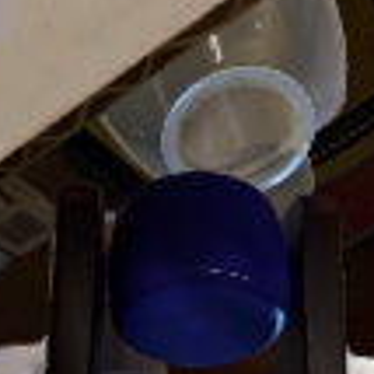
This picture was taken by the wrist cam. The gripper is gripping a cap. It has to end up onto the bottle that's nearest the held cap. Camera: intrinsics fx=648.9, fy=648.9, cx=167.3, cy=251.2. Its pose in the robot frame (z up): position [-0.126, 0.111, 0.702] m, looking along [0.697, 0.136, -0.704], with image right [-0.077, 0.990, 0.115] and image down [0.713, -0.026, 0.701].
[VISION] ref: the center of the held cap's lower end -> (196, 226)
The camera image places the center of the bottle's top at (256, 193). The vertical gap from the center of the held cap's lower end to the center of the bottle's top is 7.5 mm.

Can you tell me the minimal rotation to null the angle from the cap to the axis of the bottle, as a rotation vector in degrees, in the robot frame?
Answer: [-6, -7, 0]
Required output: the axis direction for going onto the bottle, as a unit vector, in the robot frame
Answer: [0.00, 0.00, -1.00]
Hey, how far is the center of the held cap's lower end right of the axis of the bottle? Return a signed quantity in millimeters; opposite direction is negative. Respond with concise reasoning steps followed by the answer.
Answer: Leading end at (196, 226), bottle at (256, 193)
Gap along the axis ≈ 7.5 mm
Pushed straight on, it lands at (190, 200)
Its miss has a component of 65.8 px left
Scale that way ≈ 5.19 px/mm
Offset = 65.8 / 5.19 = 12.7 mm
=> -12.7
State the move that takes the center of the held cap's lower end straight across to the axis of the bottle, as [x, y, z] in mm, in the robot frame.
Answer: [-1.7, 12.9, 0.0]
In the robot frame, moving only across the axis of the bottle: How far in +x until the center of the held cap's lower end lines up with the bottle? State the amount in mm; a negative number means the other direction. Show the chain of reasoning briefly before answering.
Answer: Move right ≈ 12.7 mm, along [-0.33, 0.94, 0.00]
Move away from the camera ≈ 2.7 mm, along [0.94, 0.33, 0.00]
x: 12.7 × -0.33 + 2.7 × 0.94 = -1.7 mm
=> -1.7
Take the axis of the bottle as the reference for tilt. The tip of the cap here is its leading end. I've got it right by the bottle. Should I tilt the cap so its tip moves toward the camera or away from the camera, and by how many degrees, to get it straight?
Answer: Tip away from the camera, 5°
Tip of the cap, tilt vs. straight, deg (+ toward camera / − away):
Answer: 5°
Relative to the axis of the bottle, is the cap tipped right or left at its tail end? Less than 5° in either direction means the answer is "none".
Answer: left
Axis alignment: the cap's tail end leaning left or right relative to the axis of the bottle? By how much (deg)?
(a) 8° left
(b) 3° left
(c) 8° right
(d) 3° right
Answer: a
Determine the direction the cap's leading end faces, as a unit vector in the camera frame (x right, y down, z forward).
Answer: [0.00, -0.78, 0.62]
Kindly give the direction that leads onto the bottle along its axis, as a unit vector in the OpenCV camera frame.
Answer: [-0.11, -0.70, 0.70]
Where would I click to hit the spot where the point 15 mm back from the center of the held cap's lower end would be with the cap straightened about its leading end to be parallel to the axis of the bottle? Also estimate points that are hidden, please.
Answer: (208, 286)
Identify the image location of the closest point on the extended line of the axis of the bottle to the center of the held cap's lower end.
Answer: (265, 218)
